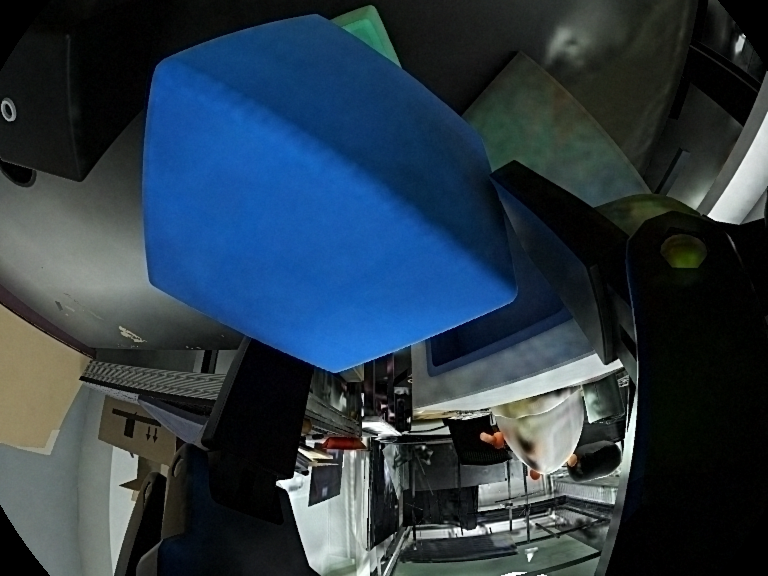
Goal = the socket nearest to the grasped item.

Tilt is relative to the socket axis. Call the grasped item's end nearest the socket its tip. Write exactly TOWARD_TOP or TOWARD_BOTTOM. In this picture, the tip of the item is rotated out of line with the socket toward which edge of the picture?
TOWARD_BOTTOM
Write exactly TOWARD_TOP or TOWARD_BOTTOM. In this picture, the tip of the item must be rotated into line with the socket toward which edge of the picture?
TOWARD_TOP
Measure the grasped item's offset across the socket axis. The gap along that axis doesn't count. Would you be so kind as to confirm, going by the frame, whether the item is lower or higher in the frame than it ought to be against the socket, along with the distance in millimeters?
Lower, 2.2 mm
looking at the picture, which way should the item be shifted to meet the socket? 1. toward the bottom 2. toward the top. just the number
2
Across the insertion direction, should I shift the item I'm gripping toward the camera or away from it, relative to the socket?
I should shift it away from the camera.
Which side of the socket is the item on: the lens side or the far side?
the lens side
